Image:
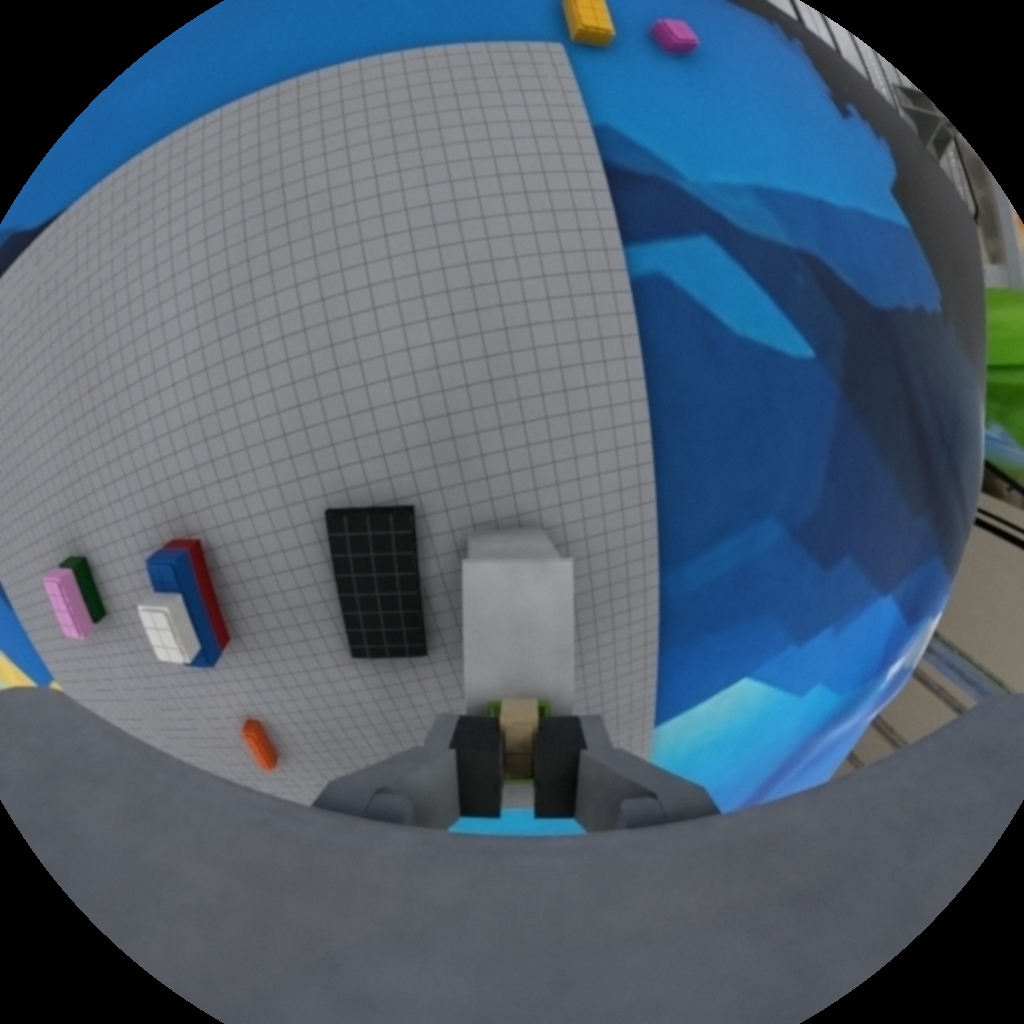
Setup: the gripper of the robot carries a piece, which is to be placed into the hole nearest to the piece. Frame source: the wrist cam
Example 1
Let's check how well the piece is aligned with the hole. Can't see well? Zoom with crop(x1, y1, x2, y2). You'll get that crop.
crop(390, 570, 640, 820)
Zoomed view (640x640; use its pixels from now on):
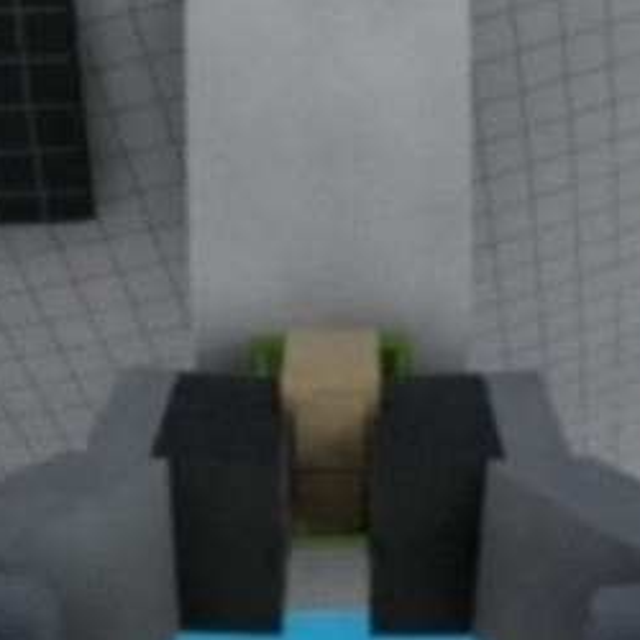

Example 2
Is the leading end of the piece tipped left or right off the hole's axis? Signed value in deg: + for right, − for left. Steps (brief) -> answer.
Leading end at [331, 406]
10 mm back along its center line: [329, 461]
If it were straight, that would be at [331, 453]
The difference has a component of 2.0 px left
At about 12.42 px/mm, that's 2.0 / 12.42 = 0.2 mm
Its rear end leans asin(0.2 / 10) = 1° that way, so its leading end points right
Answer: 1

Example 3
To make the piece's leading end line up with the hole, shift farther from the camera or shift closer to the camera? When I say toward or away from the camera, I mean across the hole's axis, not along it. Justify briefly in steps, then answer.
Leading end at [331, 406], hole at [331, 447]
Gap along the axis ≈ 7.4 mm
Pushed straight in, it lands at [331, 377]
Its miss has a component of 69.4 px closer to the camera
Scale that way ≈ 8.99 px/mm
Offset = 69.4 / 8.99 = 7.7 mm
Answer: Farther

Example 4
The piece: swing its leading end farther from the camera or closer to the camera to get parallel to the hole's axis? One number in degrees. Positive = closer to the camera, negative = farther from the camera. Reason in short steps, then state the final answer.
Leading end at [331, 406]
10 mm back along its center line: [329, 461]
If it were straight, that would be at [331, 453]
The difference has a component of 8.3 px farther from the camera
At about 10.53 px/mm, that's 8.3 / 10.53 = 0.8 mm
Its rear end leans asin(0.8 / 10) = 5° that way, so its leading end points closer to the camera
Answer: -5

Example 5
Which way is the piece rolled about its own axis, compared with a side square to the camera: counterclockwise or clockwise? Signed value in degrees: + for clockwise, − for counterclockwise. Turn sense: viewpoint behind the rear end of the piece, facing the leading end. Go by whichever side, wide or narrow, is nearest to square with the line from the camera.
-1
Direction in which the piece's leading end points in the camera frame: [0.04, 0.05, 1.00]
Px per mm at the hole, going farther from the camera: 8.7
